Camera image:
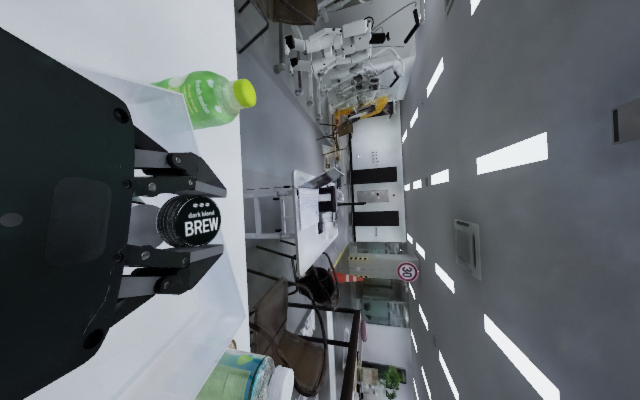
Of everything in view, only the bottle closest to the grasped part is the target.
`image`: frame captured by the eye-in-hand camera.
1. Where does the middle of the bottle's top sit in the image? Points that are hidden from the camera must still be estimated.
[145, 227]
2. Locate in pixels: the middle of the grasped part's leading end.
[183, 220]
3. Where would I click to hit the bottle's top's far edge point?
[169, 227]
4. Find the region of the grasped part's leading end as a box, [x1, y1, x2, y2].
[154, 195, 205, 247]
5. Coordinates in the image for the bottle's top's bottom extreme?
[143, 252]
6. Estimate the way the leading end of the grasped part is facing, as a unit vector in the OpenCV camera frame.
[-0.95, 0.04, 0.31]
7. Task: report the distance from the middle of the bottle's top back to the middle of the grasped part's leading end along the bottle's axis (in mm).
20
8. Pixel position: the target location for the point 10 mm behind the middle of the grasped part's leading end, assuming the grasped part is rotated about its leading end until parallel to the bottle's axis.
[194, 220]
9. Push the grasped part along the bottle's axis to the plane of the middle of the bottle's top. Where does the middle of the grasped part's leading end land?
[162, 221]
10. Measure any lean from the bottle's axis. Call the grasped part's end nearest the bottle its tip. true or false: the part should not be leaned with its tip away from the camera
true
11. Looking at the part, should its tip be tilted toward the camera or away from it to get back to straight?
toward
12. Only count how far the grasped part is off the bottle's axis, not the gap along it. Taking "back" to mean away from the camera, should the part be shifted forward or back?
forward
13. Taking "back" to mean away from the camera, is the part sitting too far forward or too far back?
too far back
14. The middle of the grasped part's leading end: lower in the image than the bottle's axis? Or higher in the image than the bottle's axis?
higher
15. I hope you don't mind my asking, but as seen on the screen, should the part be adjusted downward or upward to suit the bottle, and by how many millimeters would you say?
Downward, 5 mm
